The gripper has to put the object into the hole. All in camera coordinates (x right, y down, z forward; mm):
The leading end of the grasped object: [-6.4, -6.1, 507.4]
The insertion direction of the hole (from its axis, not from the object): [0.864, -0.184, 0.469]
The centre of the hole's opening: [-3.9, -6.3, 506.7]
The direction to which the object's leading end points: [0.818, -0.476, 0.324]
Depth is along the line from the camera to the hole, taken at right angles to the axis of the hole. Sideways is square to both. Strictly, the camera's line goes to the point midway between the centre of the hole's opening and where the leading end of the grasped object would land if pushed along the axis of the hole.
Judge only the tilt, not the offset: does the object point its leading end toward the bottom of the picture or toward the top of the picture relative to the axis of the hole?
up

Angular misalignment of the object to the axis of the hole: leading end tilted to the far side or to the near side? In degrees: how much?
near side, 8°

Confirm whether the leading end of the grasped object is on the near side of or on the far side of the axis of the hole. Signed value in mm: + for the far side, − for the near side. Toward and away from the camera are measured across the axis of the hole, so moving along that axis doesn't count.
1.8
